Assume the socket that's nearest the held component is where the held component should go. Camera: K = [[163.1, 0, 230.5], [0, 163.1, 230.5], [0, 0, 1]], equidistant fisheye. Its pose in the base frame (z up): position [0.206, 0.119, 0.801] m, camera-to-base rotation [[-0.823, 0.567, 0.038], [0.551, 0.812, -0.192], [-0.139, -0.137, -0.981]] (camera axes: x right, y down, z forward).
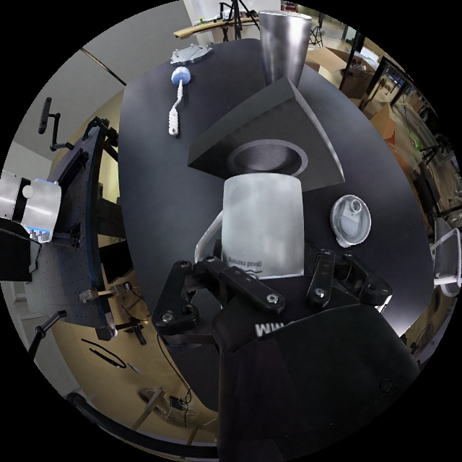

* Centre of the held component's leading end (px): (262,181)
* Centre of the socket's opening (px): (267,165)
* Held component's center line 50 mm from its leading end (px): (263,234)
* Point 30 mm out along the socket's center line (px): (270,191)
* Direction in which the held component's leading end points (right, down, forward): [-0.02, -0.99, -0.12]
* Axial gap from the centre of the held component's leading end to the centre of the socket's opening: 24.2 mm
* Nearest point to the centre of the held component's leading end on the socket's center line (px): (269,186)
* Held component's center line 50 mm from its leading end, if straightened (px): (265,235)
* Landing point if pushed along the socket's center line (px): (260,159)

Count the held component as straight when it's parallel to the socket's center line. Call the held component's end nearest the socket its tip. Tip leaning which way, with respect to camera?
Toward the camera.

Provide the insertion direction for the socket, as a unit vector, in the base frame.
[-0.55, -0.83, 0.00]

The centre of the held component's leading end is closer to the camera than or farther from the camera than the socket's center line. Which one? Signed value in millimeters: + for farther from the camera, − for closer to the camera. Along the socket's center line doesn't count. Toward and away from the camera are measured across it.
-12.3

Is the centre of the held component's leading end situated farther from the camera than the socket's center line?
No

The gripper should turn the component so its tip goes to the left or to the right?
So the tip goes to the left.

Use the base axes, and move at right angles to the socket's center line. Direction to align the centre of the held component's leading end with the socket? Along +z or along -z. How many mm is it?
-z, 11.7 mm

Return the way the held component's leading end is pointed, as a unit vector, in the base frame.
[-0.55, -0.80, 0.25]

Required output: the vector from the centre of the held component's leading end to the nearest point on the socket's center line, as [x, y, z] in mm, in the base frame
[-6.3, 4.2, -11.7]
